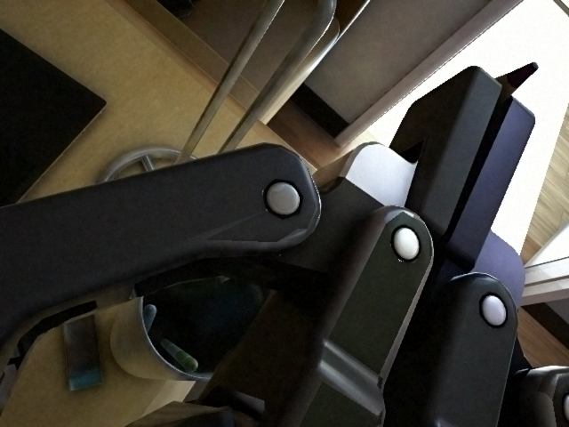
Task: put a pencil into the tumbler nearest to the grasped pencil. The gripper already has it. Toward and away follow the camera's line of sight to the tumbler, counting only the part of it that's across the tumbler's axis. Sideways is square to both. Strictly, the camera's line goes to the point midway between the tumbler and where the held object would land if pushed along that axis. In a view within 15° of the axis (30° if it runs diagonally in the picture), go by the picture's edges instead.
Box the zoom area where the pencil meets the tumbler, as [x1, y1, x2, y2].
[70, 107, 390, 427]
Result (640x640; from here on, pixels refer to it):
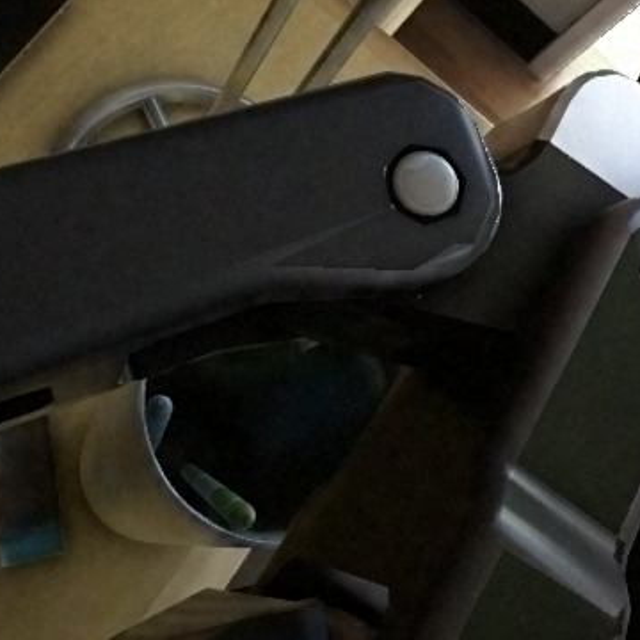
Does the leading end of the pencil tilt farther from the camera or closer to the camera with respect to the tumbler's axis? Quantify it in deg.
Hard to tell from this view: somewhere between 9° closer and 43° farther. I'd look again from closer, or from another side.
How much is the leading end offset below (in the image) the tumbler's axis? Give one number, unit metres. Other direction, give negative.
-0.0111
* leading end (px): (298, 340)
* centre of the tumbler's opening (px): (284, 397)
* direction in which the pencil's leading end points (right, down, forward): [-0.42, 0.32, 0.85]
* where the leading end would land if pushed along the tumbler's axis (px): (273, 357)
